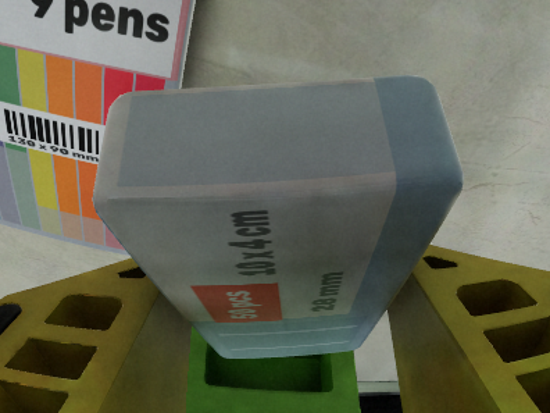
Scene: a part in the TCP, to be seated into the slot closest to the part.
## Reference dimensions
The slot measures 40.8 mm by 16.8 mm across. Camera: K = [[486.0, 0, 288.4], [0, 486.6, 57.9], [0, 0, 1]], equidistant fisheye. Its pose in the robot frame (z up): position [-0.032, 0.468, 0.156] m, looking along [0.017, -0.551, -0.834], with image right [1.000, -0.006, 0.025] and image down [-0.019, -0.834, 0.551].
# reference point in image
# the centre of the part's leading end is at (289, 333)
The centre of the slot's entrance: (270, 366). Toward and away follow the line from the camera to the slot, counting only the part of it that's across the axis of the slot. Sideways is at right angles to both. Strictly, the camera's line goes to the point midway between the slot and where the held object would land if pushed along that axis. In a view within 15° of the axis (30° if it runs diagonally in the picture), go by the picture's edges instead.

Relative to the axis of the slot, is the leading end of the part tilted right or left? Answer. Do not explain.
Right

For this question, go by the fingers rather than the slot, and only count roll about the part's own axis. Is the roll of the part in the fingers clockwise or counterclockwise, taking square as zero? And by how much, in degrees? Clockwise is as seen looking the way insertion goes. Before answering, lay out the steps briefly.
Across its leading end, its midline runs from (224, 336) to (354, 327)
Square in the fingers, that would run from (224, 334) to (354, 329)
So it's rolled about 2° counterclockwise
=> 2 degrees counterclockwise

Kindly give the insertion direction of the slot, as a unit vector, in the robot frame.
[-0.24, -0.97, 0.00]

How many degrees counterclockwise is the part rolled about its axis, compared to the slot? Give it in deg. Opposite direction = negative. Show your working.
Across its leading end, its midline runs from (224, 336) to (354, 327)
Matched to the slot, that would run from (224, 332) to (354, 331)
So it's rolled about 4° counterclockwise
=> +4

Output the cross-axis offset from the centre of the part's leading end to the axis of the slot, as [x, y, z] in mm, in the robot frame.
[-0.1, 0.0, 1.3]

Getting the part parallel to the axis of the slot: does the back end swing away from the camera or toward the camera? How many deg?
19 degrees away

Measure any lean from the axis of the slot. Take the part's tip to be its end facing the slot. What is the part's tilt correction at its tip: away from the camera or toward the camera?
The tip needs 19° toward the camera.

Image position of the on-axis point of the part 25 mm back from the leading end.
(287, 313)

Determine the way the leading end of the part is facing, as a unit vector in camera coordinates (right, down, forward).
[0.02, 0.69, 0.73]

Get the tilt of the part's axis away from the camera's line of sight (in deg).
11

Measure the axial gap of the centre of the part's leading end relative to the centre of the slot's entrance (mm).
24.8

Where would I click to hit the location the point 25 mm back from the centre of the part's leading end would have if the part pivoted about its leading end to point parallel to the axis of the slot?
(314, 292)

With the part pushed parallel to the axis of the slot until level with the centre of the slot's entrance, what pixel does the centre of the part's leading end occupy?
(270, 362)

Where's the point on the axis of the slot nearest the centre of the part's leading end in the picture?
(288, 337)
